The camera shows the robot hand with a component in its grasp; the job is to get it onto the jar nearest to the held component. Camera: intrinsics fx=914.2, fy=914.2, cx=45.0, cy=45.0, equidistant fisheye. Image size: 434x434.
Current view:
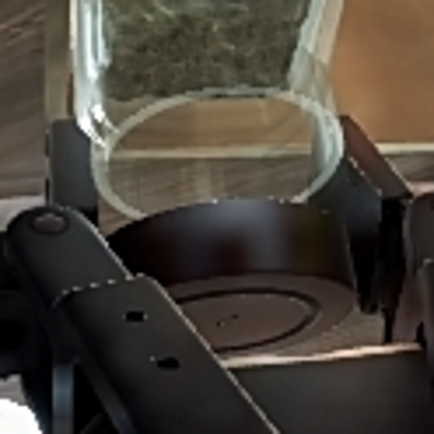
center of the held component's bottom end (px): (219, 256)
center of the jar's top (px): (219, 165)
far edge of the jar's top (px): (227, 227)
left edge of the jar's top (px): (93, 182)
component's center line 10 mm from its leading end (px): (224, 310)
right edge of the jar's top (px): (344, 146)
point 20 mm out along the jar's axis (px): (235, 283)
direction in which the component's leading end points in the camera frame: [-0.01, -0.80, 0.60]
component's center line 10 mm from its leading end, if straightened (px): (225, 309)
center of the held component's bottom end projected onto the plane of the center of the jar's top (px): (217, 240)

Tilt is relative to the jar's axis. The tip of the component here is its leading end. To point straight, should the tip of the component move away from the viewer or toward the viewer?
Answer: away

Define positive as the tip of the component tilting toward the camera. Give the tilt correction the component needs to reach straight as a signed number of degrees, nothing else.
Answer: -4

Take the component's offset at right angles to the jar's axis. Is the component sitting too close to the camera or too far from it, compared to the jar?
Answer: Too far
